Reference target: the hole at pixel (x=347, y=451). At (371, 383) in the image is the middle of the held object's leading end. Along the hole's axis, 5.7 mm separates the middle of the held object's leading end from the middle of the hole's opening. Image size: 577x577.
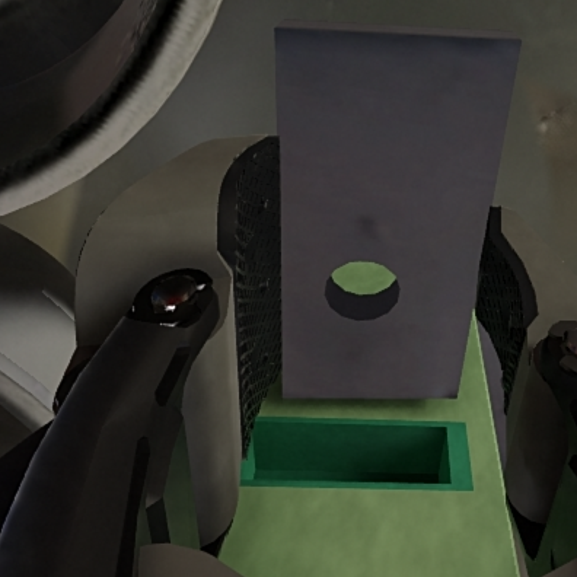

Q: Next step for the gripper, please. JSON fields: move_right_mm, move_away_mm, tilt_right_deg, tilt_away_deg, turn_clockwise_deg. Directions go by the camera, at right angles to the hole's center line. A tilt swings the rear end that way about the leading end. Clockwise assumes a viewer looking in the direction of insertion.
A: {"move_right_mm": -5.5, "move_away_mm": -14.4, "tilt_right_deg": 1, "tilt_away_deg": -3, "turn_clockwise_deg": 1}
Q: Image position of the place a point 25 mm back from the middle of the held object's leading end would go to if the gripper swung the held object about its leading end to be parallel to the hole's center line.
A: (376, 319)
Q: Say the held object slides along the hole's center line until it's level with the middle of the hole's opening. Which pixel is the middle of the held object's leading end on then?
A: (370, 396)
